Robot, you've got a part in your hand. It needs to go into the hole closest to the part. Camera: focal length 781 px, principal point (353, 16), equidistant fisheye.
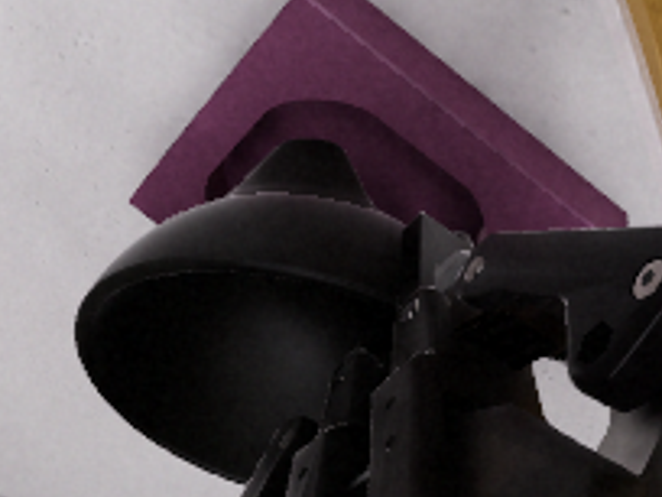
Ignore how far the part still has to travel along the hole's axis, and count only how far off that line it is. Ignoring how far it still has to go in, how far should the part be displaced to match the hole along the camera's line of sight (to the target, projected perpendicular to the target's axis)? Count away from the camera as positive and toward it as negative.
-3.3 mm

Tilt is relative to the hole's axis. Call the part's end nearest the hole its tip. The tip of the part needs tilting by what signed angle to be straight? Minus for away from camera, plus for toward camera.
-3°

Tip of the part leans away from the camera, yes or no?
No

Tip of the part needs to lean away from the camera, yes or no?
Yes

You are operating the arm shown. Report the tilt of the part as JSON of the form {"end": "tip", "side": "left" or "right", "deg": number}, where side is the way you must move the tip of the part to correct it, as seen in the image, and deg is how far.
{"end": "tip", "side": "right", "deg": 6}

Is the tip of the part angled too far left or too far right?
Too far left

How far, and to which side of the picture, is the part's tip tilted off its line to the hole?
6° to the left
